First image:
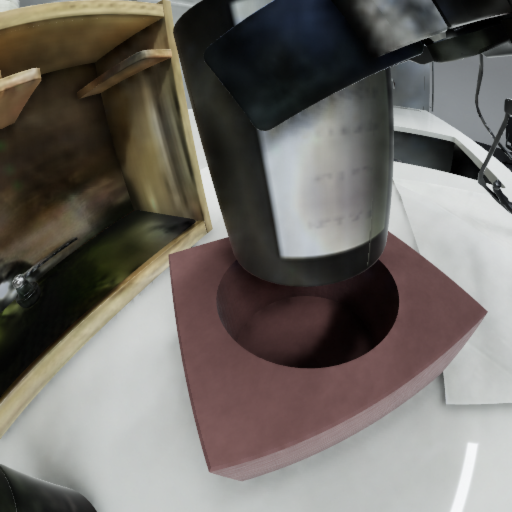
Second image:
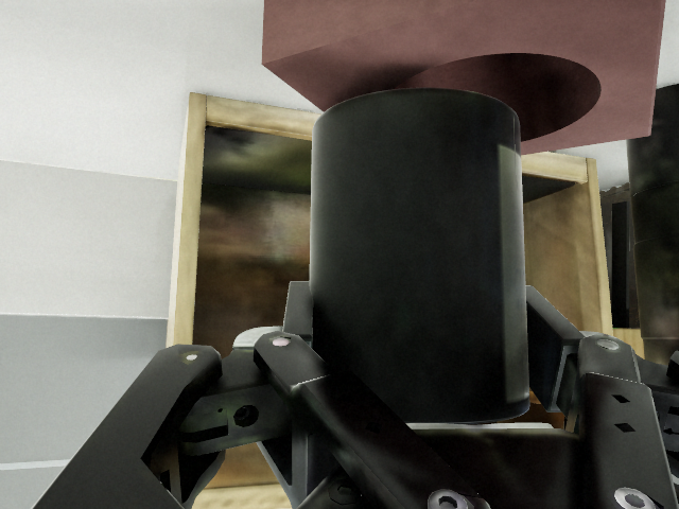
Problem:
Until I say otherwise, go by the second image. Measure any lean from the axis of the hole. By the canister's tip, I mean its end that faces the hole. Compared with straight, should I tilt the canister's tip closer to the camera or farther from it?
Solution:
Farther from the camera.
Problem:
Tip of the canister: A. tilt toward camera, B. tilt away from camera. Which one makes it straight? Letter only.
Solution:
B
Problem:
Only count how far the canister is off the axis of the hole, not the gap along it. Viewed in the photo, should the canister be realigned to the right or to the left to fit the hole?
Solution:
Right
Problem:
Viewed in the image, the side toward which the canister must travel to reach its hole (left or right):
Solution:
Right
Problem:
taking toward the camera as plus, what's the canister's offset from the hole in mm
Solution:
+5.2 mm
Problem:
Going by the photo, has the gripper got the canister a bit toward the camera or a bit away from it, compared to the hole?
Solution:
A bit toward the camera, 5.2 mm.
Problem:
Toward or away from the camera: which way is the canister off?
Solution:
Toward the camera
